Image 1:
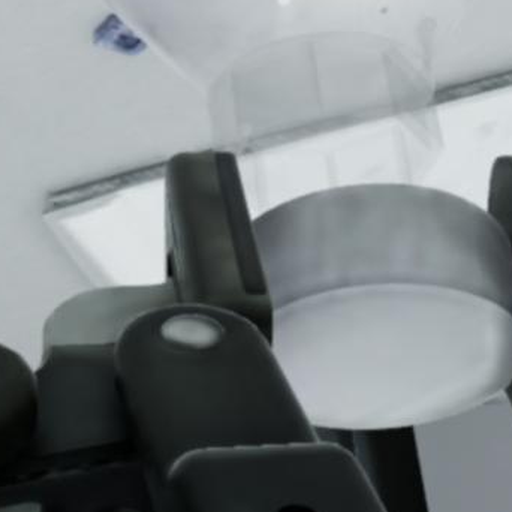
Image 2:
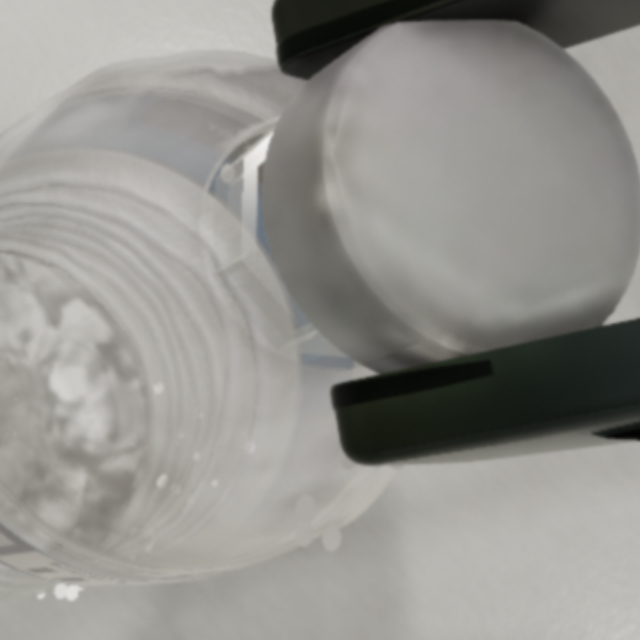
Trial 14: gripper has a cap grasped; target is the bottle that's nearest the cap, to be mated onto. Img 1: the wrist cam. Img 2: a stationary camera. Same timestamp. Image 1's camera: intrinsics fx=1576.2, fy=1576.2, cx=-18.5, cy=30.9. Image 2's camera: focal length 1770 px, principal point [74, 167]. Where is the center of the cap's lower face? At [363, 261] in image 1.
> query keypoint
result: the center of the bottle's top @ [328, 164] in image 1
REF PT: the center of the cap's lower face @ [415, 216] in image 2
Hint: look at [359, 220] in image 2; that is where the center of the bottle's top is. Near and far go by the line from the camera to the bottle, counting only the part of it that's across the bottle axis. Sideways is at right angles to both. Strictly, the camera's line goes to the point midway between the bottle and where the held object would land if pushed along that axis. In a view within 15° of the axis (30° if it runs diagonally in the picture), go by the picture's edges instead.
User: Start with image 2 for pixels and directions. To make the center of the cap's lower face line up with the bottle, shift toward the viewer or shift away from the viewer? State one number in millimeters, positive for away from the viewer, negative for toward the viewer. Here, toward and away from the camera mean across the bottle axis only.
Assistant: 0.9

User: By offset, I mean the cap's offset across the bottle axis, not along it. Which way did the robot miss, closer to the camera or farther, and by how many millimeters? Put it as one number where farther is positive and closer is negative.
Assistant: -0.9 mm

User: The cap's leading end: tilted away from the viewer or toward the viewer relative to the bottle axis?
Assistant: Toward

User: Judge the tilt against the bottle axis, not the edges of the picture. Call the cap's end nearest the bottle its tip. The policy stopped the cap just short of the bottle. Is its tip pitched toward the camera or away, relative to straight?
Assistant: Its tip is pitched toward the camera.
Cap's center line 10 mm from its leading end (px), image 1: [375, 346]
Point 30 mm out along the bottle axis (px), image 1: [367, 430]
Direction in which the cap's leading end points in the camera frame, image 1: [0.04, -0.75, 0.65]
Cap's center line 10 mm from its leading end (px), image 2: [477, 185]
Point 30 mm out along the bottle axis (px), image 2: [516, 137]
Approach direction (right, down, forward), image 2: [-0.24, 0.24, 0.94]
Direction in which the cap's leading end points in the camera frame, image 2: [-0.32, 0.27, 0.91]
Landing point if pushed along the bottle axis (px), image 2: [361, 243]
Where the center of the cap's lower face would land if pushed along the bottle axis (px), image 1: [348, 165]
